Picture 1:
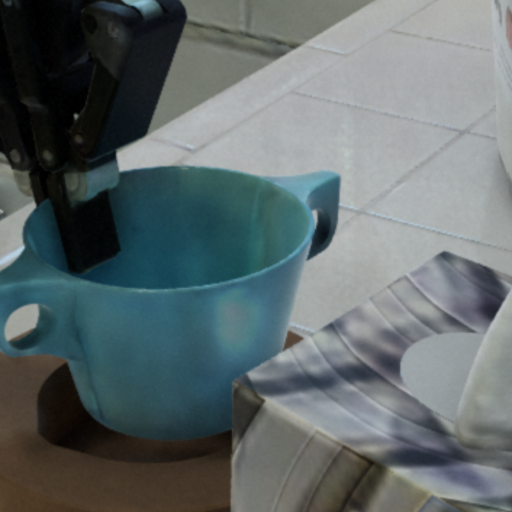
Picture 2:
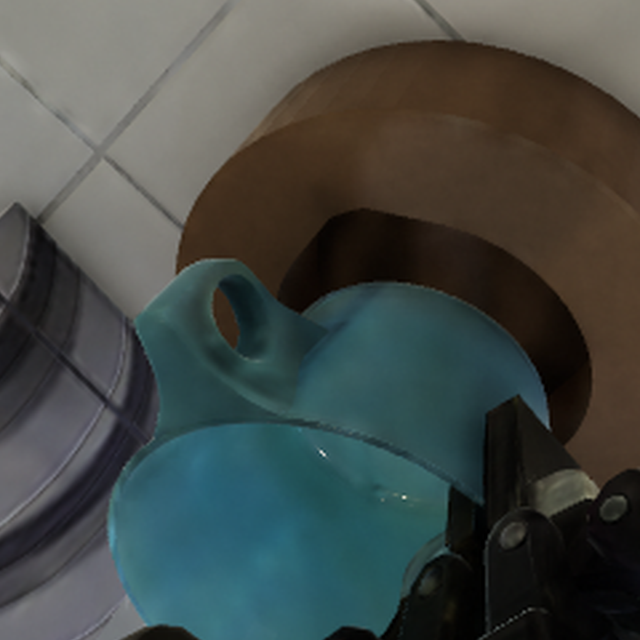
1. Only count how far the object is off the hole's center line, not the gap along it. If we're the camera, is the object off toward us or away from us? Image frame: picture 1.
toward us

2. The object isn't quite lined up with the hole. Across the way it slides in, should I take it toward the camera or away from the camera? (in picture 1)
away

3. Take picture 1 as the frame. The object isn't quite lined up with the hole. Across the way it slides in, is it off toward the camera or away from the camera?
toward

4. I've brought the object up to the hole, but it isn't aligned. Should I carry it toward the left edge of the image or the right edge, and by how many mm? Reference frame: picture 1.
The left edge, 8 mm

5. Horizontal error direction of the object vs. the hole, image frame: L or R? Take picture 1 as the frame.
R

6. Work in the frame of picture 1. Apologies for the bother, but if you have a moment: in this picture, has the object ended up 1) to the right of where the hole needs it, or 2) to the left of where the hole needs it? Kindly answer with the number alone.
1
